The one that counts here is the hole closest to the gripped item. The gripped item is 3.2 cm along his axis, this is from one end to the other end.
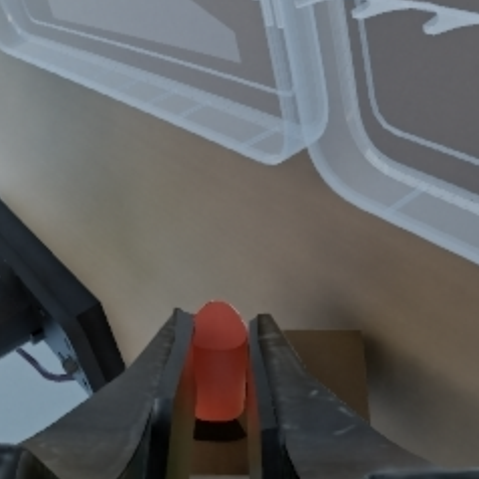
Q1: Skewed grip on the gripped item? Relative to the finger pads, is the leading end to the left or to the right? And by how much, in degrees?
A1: 0°
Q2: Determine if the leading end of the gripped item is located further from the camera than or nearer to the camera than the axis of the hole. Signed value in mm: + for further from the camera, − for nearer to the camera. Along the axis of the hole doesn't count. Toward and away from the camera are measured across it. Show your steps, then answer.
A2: Leading end at (216, 399), hole at (216, 410)
Gap along the axis ≈ 1.6 mm
Pushed straight in, it lands at (216, 402)
Its miss has a component of 7.9 px further from the camera
Scale that way ≈ 3.81 px/mm
Offset = 7.9 / 3.81 = 2.1 mm
=> +2.1
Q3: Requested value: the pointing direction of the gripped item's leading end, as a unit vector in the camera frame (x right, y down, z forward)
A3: [-0.01, 0.62, 0.79]
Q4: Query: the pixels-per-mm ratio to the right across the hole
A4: 4.3
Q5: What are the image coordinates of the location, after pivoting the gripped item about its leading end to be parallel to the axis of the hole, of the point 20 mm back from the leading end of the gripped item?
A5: (216, 357)
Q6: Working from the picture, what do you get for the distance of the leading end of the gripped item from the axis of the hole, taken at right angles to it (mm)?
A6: 2.1
